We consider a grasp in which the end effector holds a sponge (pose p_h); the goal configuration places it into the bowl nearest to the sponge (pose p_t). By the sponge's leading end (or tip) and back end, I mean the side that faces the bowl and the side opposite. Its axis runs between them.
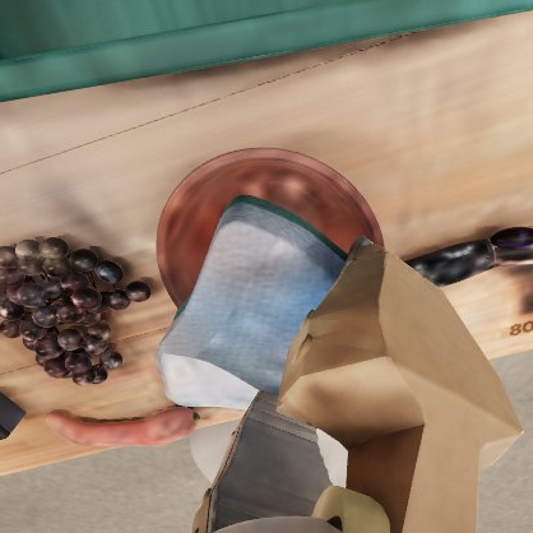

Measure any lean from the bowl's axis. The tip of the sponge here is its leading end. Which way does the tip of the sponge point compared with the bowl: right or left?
Left

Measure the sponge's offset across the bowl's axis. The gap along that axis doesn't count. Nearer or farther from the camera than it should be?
nearer

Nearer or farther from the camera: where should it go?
farther

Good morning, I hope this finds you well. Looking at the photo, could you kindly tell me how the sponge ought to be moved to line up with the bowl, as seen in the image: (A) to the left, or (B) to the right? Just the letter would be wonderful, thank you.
A
